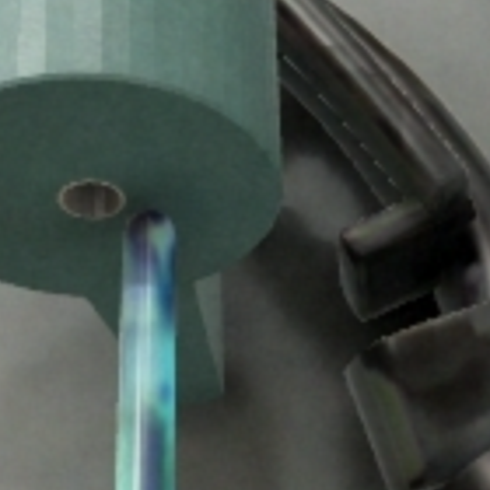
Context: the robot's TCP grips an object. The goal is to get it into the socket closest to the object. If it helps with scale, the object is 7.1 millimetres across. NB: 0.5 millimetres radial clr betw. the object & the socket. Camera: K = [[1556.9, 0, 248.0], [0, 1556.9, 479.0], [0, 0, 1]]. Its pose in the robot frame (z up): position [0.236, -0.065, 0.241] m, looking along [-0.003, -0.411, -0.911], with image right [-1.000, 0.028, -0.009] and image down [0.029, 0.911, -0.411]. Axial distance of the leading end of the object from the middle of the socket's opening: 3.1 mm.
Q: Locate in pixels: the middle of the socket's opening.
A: (91, 199)
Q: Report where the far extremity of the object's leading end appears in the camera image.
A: (149, 239)
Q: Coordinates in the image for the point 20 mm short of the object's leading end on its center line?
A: (147, 342)
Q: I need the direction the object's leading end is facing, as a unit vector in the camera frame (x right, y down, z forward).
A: [-0.02, -0.86, 0.51]
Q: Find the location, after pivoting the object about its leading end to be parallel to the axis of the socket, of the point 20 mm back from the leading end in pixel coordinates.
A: (149, 351)
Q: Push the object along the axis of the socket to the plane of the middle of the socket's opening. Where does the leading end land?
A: (149, 204)
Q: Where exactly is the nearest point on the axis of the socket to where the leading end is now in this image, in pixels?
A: (91, 218)
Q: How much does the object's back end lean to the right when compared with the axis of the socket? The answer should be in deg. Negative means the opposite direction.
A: -1
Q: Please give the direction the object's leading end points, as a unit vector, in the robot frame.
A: [-0.01, -0.99, -0.11]
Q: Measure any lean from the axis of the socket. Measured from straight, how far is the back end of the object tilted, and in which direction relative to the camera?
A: 6°, toward the camera
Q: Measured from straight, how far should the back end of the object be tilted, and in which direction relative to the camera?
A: 6°, away from the camera
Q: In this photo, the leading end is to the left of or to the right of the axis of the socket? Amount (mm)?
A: 7.9 mm right
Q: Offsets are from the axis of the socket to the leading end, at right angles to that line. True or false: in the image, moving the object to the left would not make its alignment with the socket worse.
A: True
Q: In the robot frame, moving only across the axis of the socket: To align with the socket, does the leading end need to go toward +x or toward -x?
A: +x
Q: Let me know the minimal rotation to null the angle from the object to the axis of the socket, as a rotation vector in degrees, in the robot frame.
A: [-6, 0, 0]
